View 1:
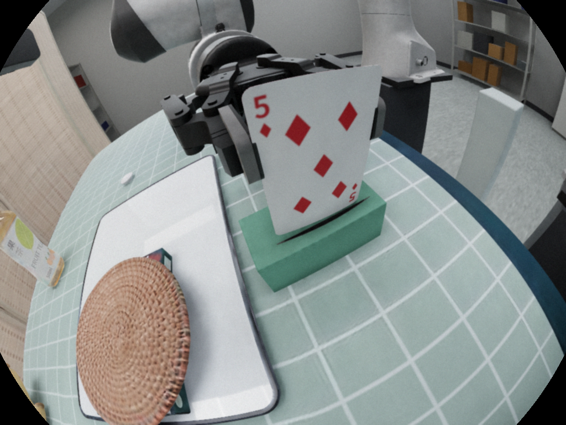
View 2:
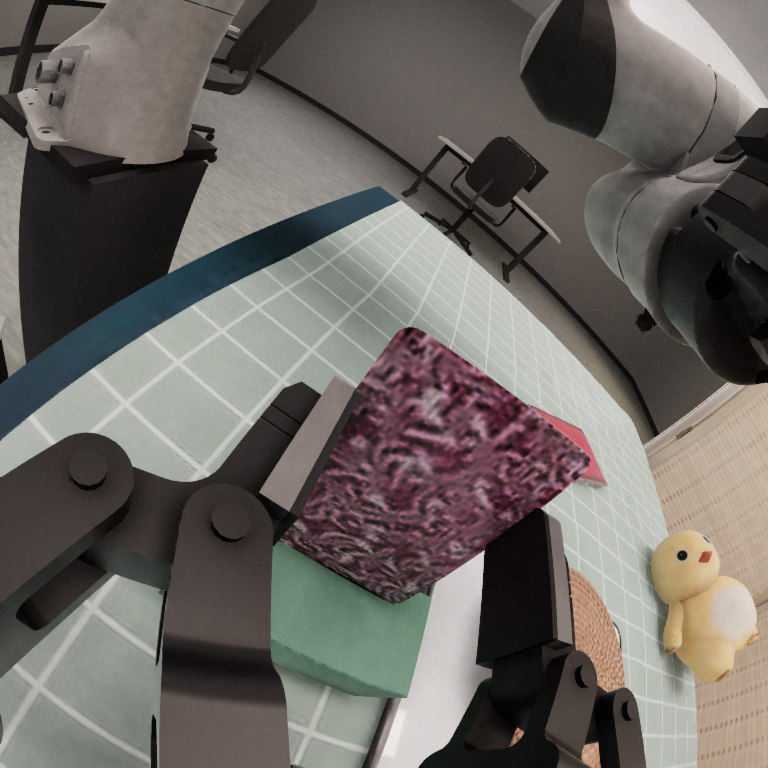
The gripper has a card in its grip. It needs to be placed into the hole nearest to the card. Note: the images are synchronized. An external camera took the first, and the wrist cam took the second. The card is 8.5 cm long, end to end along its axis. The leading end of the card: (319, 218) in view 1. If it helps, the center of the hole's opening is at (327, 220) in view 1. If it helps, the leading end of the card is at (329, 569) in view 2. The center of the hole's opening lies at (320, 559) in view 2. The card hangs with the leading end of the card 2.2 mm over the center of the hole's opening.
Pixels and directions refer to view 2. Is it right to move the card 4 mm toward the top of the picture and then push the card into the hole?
Not yet. Tilt the card's back end 8° toward the bottom of the picture and 4° nearer to the camera, pivoting on its leading end. Then make that move, and guide it straight in.
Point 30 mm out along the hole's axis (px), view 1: (322, 184)
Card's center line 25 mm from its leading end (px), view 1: (321, 191)
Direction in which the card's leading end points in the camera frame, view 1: [0.10, 0.57, 0.81]
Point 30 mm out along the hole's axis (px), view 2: (367, 533)
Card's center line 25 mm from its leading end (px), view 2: (367, 537)
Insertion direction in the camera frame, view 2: [-0.57, 0.58, 0.58]
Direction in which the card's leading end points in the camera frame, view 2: [-0.54, 0.70, 0.47]
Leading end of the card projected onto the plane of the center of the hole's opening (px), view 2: (326, 570)
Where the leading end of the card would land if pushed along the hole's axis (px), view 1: (320, 220)
